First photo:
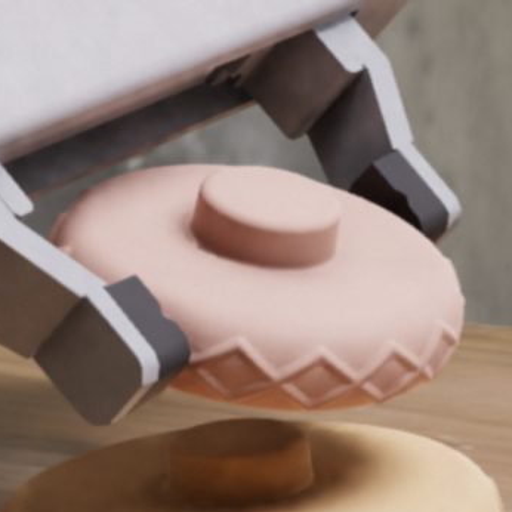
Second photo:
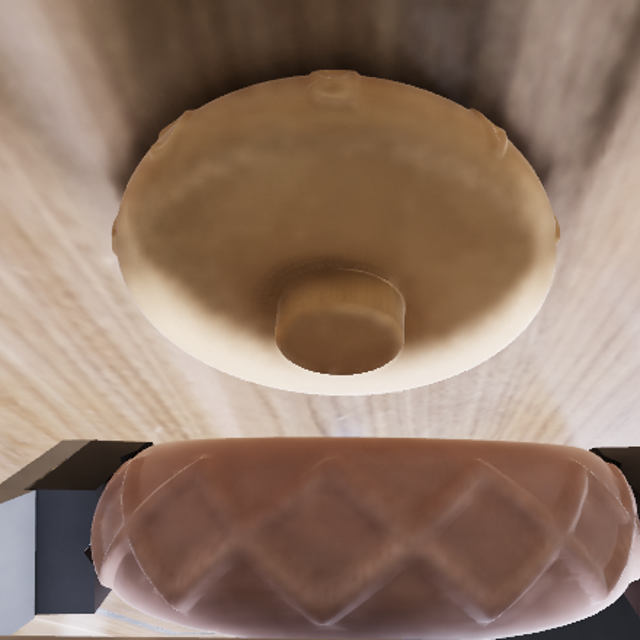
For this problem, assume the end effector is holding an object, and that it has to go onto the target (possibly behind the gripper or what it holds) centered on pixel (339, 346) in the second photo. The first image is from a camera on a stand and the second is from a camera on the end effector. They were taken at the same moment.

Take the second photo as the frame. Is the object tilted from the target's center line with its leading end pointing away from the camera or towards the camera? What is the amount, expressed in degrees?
17.7° towards

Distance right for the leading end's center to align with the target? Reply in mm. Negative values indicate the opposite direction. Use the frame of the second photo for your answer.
-6

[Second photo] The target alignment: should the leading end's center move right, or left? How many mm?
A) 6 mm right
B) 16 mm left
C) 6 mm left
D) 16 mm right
C
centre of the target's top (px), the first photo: x=236, y=436
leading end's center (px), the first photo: x=247, y=324
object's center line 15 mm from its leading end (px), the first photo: x=261, y=250
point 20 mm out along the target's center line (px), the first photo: x=228, y=330
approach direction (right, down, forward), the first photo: [0.07, 0.96, 0.27]
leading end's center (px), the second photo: x=372, y=448
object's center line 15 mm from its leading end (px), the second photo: x=370, y=559
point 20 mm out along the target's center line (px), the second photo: x=333, y=453
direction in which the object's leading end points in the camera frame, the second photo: [0.01, -0.88, 0.48]
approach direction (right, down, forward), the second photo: [-0.02, -0.69, 0.72]
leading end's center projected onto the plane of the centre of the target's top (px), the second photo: x=371, y=345
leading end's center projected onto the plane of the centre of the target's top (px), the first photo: x=255, y=426

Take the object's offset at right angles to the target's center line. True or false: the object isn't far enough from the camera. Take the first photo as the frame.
False
